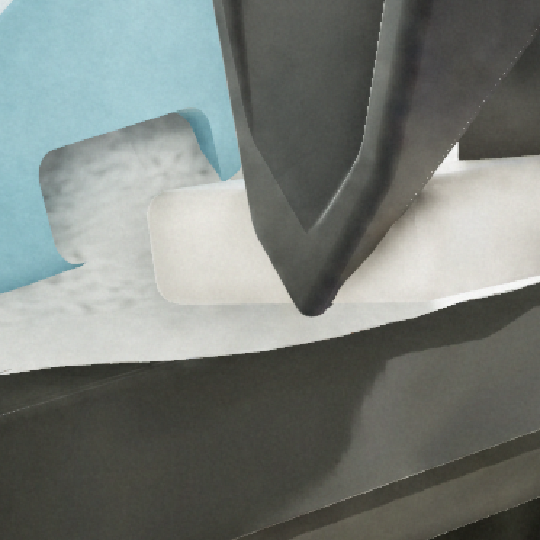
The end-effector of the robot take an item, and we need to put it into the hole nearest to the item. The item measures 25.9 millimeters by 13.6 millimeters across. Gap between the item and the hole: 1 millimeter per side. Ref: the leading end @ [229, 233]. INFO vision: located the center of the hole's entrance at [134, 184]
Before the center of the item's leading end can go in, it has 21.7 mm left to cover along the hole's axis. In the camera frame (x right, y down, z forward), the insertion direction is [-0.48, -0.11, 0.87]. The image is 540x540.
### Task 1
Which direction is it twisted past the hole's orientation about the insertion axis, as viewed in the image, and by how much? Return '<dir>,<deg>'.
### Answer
clockwise,9

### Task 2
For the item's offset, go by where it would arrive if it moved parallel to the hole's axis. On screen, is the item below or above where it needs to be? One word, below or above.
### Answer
below

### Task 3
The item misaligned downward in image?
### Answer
Yes

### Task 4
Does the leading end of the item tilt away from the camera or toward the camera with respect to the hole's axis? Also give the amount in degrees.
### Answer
Toward, 1 degree

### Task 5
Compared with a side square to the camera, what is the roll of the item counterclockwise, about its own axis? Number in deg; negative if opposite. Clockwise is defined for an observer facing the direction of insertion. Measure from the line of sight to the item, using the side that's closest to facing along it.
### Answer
6

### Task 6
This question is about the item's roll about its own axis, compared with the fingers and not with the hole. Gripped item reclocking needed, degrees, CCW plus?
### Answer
+6°

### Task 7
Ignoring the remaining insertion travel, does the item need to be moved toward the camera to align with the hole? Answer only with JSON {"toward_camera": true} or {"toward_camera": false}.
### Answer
{"toward_camera": true}

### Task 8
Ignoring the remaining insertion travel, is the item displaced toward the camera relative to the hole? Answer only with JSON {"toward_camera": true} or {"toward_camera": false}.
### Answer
{"toward_camera": false}

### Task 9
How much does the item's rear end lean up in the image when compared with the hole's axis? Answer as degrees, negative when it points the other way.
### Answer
2

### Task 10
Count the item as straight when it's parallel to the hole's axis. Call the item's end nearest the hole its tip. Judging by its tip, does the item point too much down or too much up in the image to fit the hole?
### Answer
down
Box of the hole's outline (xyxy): [31, 102, 230, 270]
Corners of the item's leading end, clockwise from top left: [138, 197], [302, 171], [313, 269], [152, 301]
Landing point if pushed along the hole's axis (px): [141, 230]
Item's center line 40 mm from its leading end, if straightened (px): [455, 241]
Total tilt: 2 degrees
